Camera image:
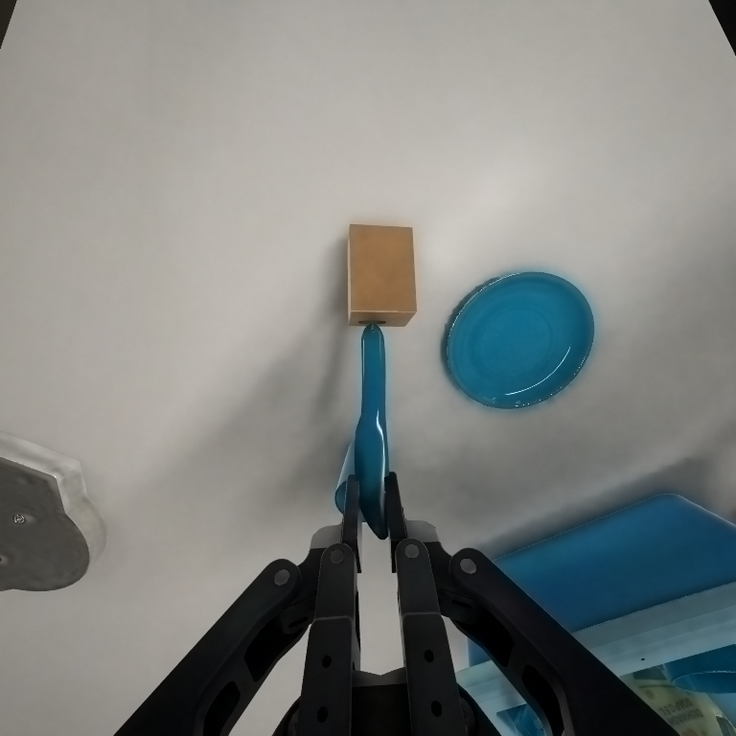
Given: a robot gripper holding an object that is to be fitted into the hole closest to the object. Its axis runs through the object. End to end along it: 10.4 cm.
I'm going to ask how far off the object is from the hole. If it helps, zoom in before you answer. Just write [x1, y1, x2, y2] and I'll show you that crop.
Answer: [300, 310, 420, 430]
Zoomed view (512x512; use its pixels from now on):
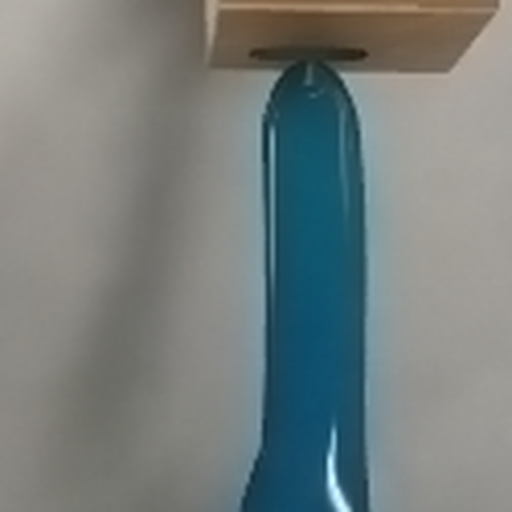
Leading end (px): (309, 62)
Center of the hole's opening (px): (308, 54)
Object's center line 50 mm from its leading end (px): (315, 483)
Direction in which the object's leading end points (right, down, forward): [-0.01, -1.00, 0.10]
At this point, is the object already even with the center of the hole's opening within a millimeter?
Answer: Yes
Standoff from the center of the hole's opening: 0.8 mm
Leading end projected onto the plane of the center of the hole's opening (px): (309, 56)
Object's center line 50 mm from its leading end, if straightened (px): (321, 485)
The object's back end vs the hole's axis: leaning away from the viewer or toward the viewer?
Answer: Away
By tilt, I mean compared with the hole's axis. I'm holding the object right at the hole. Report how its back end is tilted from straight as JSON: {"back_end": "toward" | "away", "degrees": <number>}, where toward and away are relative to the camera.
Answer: {"back_end": "away", "degrees": 3.6}
